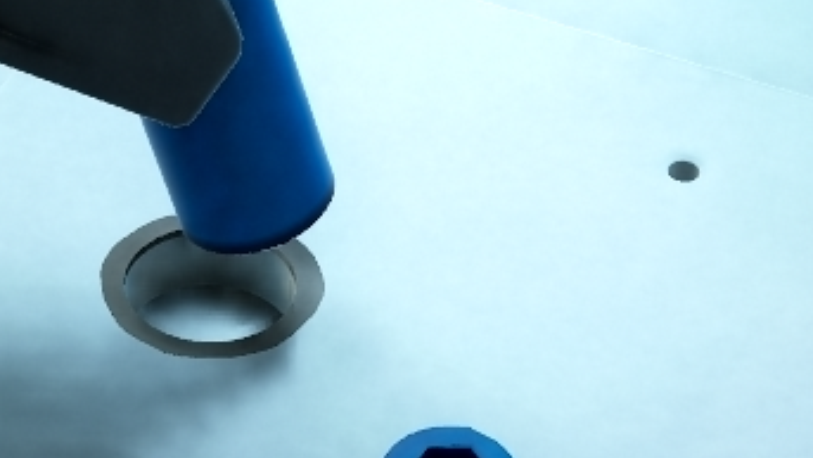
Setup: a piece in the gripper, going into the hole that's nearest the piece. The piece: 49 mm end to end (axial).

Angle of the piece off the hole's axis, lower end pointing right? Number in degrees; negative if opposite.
17
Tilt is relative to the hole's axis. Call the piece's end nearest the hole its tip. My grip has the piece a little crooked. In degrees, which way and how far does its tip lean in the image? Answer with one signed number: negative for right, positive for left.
-17°
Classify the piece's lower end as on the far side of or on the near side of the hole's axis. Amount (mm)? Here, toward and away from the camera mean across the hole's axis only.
0.4 mm to the near side
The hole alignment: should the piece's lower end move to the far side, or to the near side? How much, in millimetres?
0.4 mm to the far side
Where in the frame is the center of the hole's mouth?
x=210, y=283
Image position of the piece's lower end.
x=258, y=203
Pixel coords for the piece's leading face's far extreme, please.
x=260, y=153
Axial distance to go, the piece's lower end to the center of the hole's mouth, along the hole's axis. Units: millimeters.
10.9 mm
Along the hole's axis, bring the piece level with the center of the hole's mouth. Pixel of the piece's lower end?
x=256, y=286
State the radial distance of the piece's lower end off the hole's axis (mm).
4.6
